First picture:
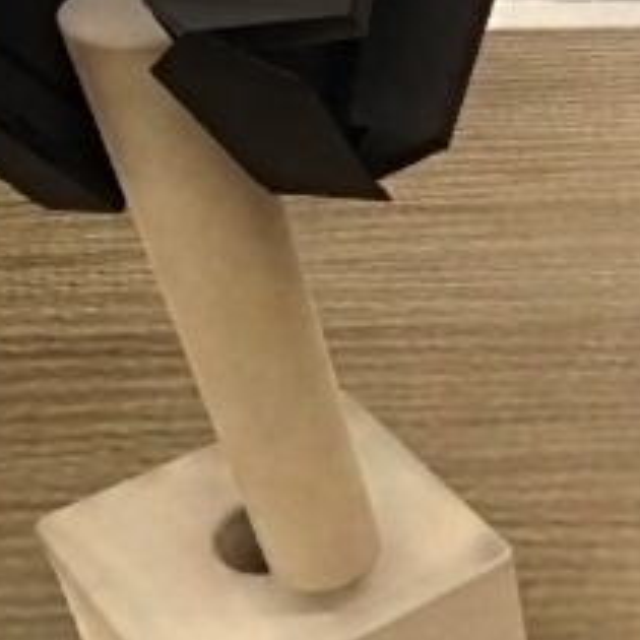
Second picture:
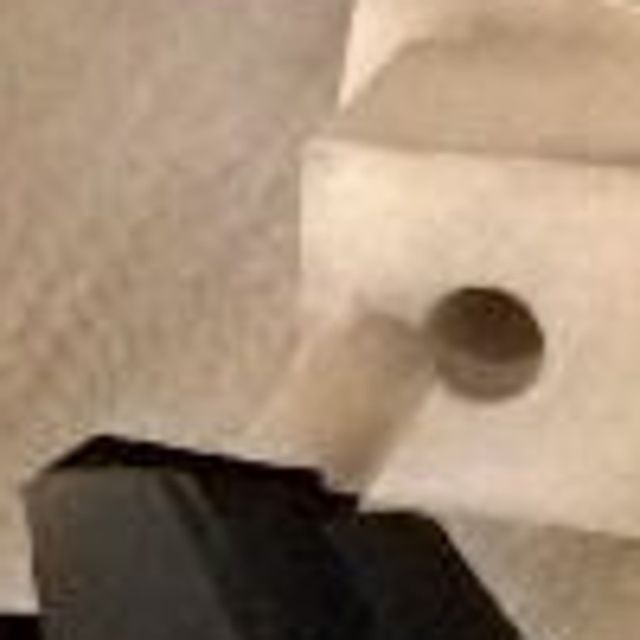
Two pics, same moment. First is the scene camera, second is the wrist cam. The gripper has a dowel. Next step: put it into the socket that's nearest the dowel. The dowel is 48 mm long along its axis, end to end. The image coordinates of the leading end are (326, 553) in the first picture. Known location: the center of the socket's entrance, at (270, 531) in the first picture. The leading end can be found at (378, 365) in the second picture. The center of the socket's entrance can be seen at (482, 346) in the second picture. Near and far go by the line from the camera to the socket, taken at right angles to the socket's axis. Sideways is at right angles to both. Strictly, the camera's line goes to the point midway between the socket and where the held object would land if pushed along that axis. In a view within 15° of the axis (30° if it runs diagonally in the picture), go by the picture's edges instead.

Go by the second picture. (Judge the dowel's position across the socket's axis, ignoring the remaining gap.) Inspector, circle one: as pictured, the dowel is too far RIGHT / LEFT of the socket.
Left
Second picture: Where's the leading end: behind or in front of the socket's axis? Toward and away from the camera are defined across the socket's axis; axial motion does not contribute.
behind
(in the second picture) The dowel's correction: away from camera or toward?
Toward the camera.
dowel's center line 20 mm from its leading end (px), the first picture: (264, 368)
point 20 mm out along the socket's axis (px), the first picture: (206, 348)
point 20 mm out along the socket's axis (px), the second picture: (415, 463)
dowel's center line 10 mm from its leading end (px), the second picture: (339, 418)
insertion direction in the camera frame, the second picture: [0.29, -0.45, 0.85]
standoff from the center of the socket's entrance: 2 mm
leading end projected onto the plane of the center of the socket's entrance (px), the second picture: (385, 353)
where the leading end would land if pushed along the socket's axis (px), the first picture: (331, 571)
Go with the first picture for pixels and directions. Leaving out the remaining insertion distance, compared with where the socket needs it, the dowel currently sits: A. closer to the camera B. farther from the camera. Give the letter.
A
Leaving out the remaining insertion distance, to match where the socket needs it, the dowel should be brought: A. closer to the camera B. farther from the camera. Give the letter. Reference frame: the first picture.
B
